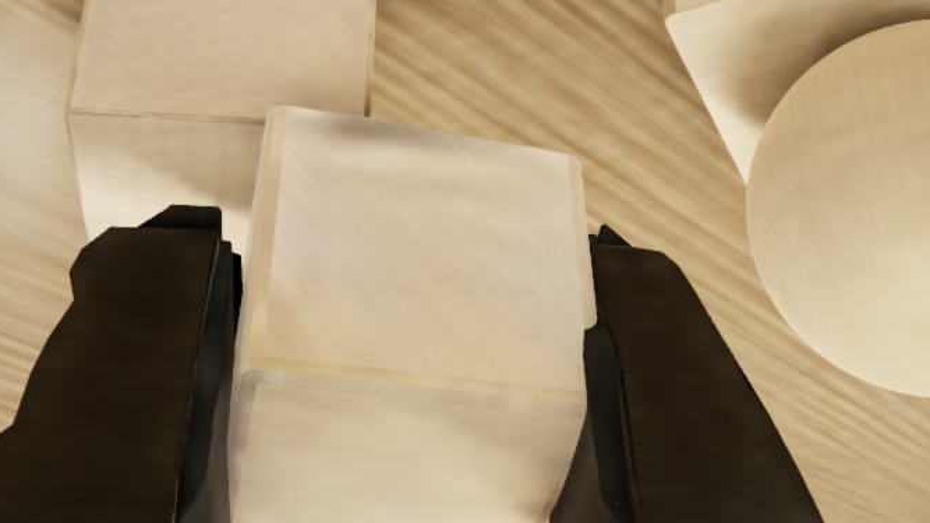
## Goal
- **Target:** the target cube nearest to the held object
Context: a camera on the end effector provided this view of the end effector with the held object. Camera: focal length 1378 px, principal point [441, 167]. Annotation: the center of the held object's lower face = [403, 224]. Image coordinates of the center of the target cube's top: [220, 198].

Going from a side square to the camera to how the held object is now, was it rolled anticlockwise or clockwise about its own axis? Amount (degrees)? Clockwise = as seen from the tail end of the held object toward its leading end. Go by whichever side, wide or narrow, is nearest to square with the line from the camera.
11 deg clockwise

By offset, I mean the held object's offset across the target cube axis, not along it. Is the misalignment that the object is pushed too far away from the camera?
No

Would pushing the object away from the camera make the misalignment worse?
No

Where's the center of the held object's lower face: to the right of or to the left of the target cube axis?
right

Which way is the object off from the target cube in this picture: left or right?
right

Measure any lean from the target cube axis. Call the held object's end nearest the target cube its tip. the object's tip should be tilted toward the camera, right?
yes

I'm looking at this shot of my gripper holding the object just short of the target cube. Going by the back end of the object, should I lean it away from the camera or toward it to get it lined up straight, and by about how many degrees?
Away from the camera, 7°

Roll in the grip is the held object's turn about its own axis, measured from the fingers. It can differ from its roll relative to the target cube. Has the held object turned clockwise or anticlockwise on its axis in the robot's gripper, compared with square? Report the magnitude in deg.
9 deg clockwise

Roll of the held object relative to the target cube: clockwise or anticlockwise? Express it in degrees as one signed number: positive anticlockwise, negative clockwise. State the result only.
-7

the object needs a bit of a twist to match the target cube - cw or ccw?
ccw

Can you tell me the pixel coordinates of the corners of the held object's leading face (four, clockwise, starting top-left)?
[270, 98], [595, 148], [512, 327], [232, 292]

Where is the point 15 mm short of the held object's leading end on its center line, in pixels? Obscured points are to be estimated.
[401, 346]

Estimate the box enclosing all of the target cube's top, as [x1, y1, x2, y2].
[60, 110, 370, 272]

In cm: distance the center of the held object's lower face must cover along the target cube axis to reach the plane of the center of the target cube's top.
0.67 cm

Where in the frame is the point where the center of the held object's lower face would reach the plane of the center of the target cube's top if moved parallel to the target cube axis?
[403, 170]

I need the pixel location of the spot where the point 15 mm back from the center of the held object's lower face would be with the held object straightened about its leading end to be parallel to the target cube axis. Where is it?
[402, 356]
